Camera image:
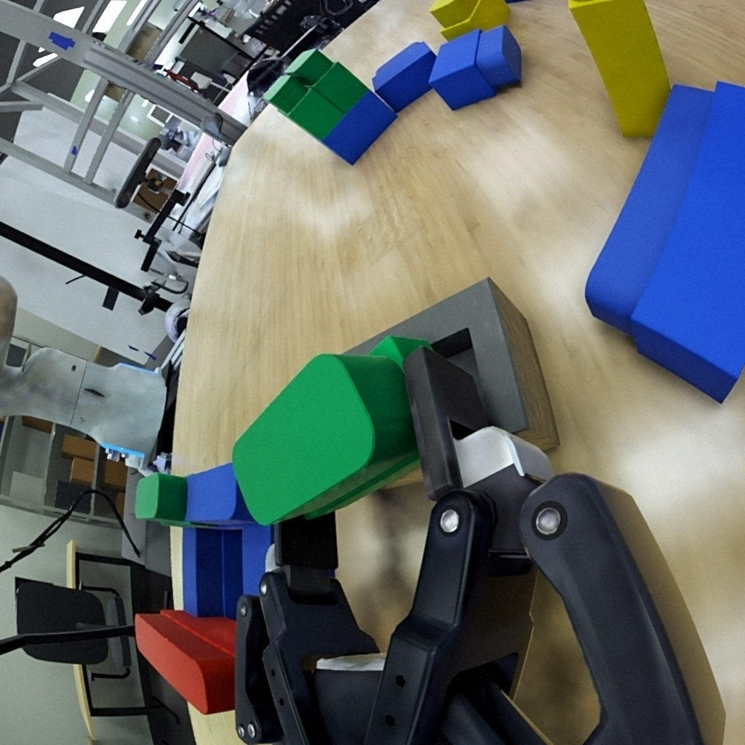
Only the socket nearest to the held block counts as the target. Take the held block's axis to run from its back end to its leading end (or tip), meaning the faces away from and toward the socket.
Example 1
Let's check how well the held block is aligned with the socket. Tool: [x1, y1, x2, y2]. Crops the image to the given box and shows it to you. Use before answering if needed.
[250, 320, 610, 680]
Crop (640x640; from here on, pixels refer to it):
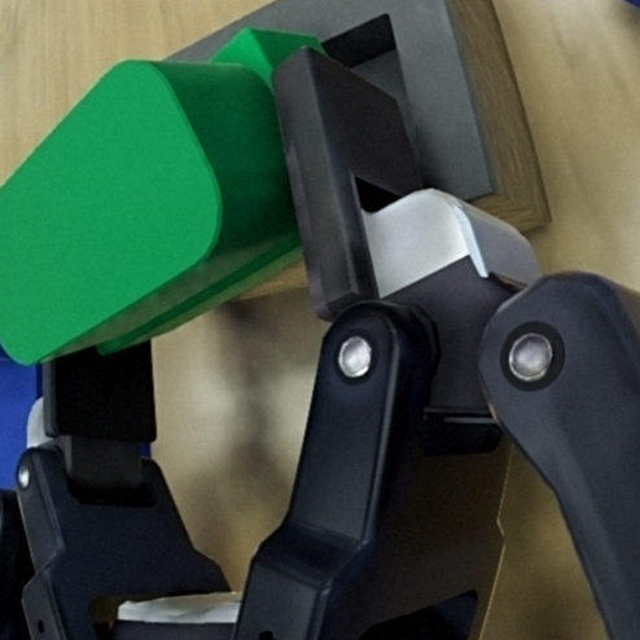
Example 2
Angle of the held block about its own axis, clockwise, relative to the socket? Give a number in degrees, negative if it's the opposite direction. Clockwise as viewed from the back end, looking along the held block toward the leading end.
-13
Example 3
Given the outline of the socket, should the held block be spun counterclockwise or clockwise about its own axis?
Clockwise
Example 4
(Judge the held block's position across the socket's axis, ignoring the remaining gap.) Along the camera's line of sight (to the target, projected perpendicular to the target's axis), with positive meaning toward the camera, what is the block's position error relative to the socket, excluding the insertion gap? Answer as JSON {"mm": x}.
{"mm": 5.5}
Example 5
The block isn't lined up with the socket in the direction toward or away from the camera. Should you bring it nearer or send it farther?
Farther
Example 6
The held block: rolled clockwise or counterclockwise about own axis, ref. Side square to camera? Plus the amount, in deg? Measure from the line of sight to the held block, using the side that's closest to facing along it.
18° counterclockwise
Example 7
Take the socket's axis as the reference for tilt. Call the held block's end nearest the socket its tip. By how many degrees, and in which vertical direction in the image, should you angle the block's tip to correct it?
16° down
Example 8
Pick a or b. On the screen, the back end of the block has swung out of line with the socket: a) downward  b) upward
a
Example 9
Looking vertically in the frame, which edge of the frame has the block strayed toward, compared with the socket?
The bottom edge
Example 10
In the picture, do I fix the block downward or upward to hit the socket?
Fix it upward in the picture.
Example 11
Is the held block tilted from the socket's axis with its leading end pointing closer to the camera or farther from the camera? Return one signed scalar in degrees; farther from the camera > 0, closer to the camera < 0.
7
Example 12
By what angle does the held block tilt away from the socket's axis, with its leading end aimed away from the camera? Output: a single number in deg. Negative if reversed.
7
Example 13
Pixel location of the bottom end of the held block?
(233, 201)
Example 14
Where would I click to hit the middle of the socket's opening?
(265, 142)
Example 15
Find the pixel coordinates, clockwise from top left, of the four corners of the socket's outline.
(154, 120), (388, 11), (423, 173), (159, 252)
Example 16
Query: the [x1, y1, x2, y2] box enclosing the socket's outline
[154, 11, 423, 252]
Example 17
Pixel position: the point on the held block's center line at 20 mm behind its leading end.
(157, 217)
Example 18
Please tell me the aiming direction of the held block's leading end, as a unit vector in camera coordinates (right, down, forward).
[0.64, -0.01, 0.77]
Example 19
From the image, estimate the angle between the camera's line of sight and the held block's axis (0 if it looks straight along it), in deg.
39
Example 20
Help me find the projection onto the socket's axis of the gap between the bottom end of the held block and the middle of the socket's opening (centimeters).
0.99
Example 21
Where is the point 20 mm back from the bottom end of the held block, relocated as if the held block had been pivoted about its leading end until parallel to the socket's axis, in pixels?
(154, 180)
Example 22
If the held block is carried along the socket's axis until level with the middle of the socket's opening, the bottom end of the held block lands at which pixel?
(265, 210)
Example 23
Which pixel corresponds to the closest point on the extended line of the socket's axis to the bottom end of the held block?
(233, 130)
